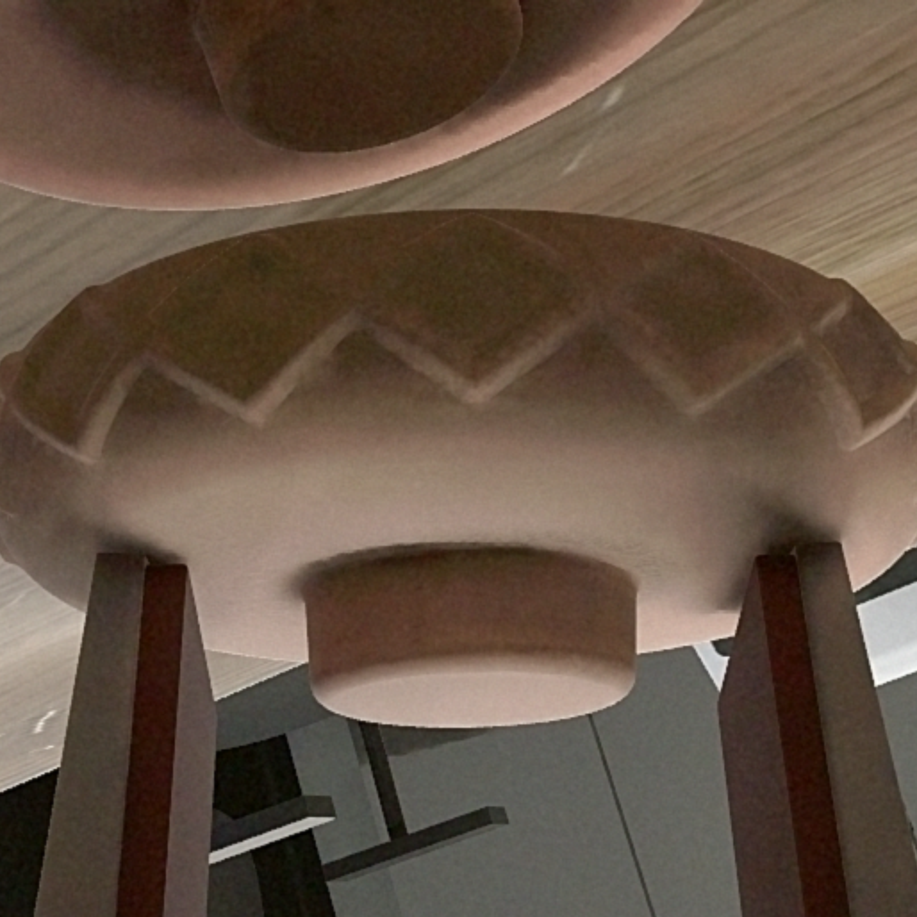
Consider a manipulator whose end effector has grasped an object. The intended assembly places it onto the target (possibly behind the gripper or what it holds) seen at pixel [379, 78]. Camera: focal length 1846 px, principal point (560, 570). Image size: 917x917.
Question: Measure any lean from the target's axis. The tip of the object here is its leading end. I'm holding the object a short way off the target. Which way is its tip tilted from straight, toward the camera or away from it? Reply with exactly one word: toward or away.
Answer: away
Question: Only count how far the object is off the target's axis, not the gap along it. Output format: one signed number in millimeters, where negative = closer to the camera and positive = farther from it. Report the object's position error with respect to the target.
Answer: 6.9
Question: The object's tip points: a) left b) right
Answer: b
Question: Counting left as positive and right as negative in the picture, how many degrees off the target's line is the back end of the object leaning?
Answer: 15°
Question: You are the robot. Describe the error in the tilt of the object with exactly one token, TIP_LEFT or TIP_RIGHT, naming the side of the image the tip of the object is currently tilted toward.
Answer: TIP_RIGHT
